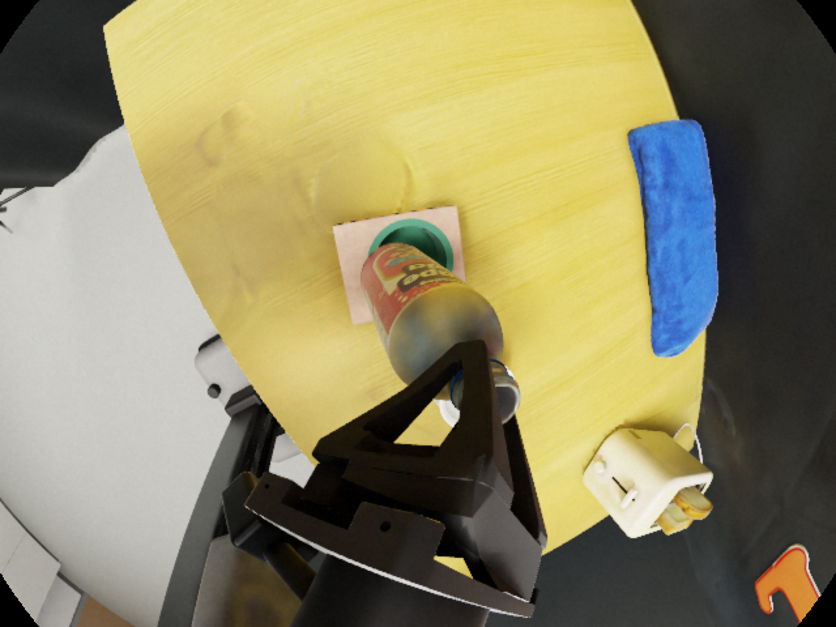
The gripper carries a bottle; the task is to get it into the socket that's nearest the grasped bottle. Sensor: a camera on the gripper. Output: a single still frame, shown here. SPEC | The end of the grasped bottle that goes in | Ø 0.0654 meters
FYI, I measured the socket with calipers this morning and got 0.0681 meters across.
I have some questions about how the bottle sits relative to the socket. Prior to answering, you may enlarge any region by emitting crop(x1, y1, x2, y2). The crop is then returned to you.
crop(280, 170, 480, 370)
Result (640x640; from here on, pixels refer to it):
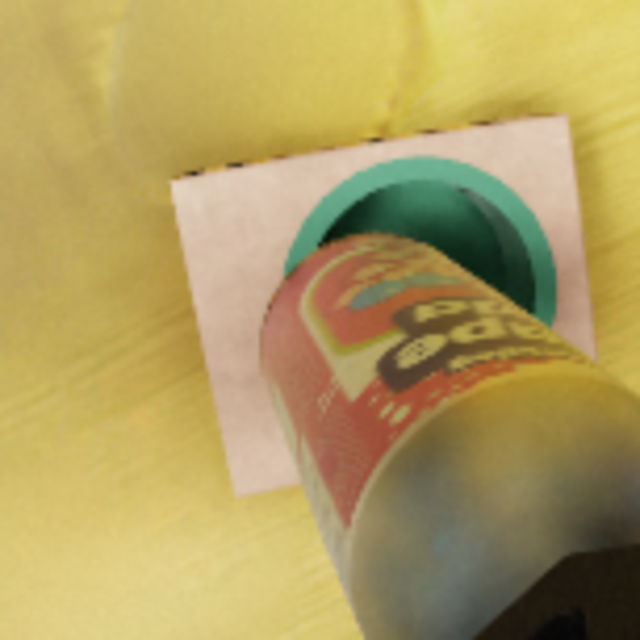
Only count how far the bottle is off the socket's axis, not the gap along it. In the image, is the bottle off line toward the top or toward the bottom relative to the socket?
Toward the bottom
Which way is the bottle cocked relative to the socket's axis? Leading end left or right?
Left
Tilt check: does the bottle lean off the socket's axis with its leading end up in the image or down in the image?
Up
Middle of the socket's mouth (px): [422, 297]
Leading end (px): [372, 344]
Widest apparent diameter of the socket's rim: 234 px
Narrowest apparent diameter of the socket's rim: 226 px
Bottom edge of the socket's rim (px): [422, 410]
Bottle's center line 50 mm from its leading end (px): [415, 399]
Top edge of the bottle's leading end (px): [372, 232]
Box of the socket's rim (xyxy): [305, 180, 534, 410]
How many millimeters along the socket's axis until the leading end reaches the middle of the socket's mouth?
Hard to tell from nearly end-on: roughly 0 to 13 mm. A look from the side would help.
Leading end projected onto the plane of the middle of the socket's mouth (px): [369, 340]
